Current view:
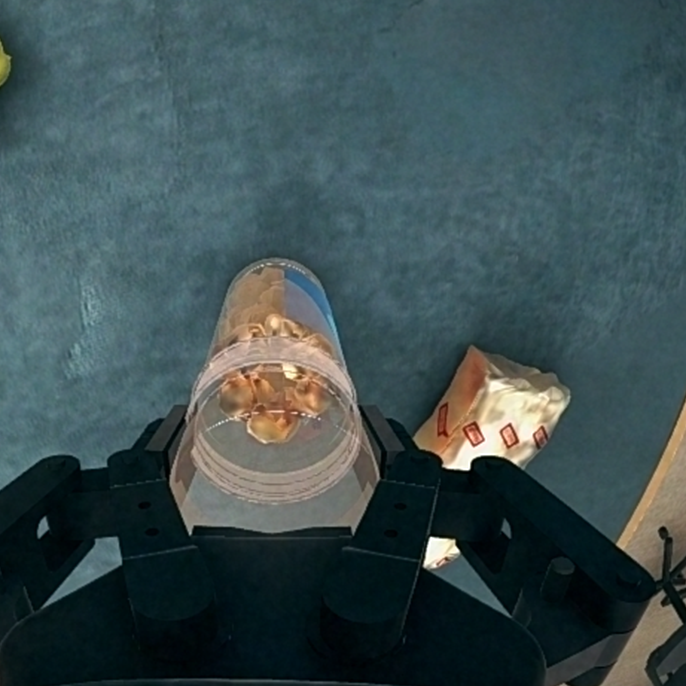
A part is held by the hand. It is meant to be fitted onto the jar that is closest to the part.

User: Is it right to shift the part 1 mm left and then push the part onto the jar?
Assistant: No. Swing the part's tail end 5° away from the camera, pivoting on its leading end. Then make that move, and guide it straight on.
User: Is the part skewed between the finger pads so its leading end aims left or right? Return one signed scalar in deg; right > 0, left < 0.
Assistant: -1
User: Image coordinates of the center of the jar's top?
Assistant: (273, 440)
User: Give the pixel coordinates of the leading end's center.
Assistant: (274, 469)
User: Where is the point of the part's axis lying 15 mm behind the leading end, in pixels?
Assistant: (274, 502)
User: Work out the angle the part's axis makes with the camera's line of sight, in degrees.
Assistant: 35°
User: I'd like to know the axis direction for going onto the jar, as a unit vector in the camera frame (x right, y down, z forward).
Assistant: [0.02, -0.43, 0.90]
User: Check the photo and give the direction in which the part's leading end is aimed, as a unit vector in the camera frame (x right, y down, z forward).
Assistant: [0.01, -0.34, 0.94]
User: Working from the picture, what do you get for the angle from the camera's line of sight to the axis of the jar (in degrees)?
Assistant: 37°
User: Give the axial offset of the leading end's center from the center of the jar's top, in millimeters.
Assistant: 13 mm
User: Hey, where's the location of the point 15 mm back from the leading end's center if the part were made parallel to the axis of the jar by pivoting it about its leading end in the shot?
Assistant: (274, 506)
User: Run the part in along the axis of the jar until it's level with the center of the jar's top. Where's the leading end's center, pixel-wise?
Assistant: (275, 440)
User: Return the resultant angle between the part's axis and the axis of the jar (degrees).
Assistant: 6°
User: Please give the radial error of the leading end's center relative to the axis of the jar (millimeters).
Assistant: 1 mm
